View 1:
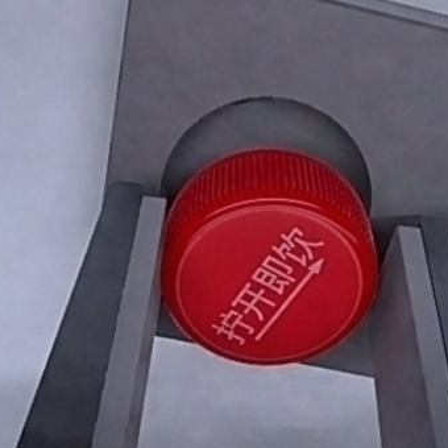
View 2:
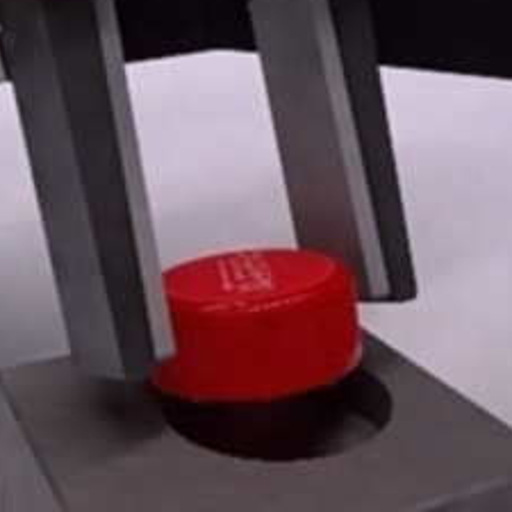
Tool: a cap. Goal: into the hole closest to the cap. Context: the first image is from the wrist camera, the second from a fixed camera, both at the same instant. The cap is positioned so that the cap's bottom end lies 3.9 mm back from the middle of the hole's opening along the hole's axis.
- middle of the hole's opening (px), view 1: (265, 203)
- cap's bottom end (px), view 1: (266, 241)
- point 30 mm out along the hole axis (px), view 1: (267, 302)
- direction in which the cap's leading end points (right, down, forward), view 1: [-0.01, -0.58, 0.81]
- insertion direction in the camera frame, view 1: [0.00, -0.48, 0.88]
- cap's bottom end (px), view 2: (255, 361)
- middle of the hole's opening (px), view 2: (276, 399)
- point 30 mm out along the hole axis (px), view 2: (273, 185)
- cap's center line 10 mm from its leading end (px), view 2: (247, 290)
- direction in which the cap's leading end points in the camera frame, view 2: [0.10, 0.99, 0.02]
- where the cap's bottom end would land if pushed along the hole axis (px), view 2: (255, 387)
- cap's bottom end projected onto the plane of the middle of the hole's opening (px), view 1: (266, 230)

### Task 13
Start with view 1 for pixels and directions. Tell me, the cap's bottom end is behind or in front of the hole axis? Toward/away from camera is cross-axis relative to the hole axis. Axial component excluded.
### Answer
behind

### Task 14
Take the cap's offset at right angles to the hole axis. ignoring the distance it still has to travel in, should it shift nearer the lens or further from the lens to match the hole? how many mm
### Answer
nearer the lens, 4 mm

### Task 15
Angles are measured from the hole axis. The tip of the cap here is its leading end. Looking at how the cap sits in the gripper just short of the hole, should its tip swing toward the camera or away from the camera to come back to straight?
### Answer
Its tip should swing 6.8° away from the camera.
